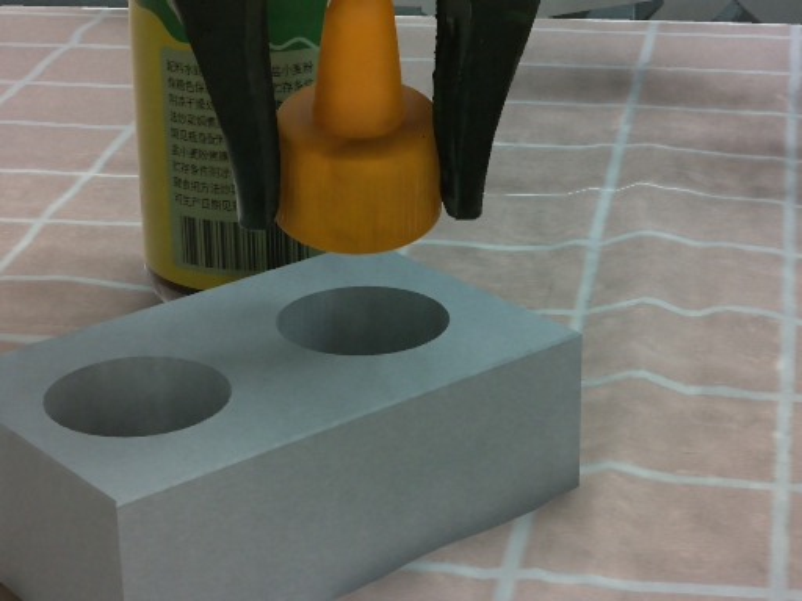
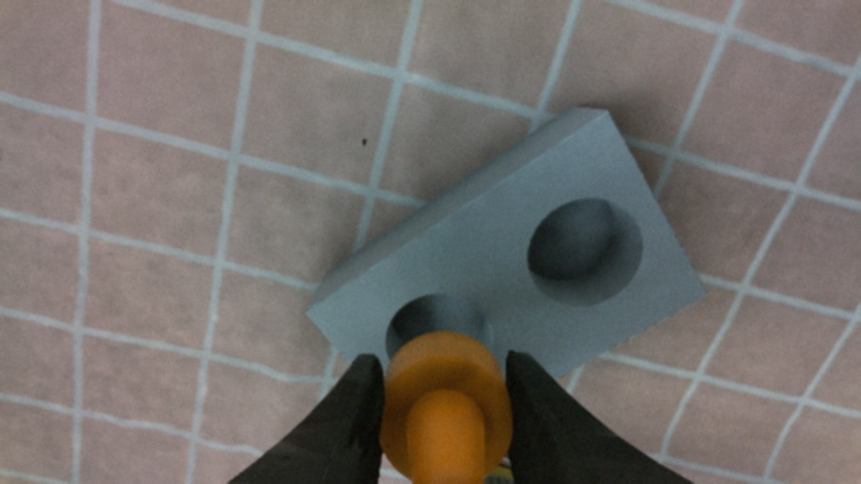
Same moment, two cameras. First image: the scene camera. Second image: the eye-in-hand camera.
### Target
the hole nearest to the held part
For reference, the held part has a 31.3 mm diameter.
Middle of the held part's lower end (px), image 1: (356, 207)
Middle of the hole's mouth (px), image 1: (362, 319)
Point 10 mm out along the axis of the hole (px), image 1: (361, 270)
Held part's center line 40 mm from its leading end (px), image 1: (357, 14)
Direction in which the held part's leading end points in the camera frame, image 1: [-0.01, 0.80, 0.59]
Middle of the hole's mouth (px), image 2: (439, 343)
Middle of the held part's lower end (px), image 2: (443, 390)
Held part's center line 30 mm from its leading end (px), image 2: (448, 453)
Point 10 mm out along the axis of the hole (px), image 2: (440, 361)
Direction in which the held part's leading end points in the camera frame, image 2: [0.00, -0.08, 1.00]
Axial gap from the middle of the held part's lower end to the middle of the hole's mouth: 22.3 mm
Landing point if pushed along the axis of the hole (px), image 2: (441, 344)
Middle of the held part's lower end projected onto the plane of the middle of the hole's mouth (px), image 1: (359, 318)
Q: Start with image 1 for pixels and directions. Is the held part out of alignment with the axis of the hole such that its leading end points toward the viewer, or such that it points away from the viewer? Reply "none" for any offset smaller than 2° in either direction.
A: Away
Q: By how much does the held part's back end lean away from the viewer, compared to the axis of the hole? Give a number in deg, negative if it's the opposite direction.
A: -13
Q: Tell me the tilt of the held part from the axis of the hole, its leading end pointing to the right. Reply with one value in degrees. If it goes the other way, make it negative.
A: -1
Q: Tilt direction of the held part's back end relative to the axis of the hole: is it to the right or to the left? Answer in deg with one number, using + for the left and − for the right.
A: -1
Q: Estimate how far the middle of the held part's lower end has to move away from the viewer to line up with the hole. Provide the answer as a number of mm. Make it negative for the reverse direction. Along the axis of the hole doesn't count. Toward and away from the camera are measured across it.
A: -0.5
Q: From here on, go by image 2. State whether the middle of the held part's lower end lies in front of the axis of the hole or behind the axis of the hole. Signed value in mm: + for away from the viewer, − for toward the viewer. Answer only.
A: 0.6
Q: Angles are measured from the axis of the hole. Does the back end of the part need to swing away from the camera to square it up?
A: Yes
